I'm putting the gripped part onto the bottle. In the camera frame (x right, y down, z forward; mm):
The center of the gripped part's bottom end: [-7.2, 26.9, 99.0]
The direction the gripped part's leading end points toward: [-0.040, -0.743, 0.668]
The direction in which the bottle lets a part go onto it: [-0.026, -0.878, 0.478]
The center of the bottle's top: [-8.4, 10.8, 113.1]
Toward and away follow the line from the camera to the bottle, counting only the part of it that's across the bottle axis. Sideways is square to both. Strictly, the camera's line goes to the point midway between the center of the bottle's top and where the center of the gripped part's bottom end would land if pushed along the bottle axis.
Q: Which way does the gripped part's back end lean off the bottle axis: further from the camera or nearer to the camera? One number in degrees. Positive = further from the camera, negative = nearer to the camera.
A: -13

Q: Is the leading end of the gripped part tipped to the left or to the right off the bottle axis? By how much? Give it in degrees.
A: 0°

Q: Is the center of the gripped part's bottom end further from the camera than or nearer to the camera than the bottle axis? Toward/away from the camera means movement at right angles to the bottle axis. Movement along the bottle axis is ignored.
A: Nearer

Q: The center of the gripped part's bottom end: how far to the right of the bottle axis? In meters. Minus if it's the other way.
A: 0.0003
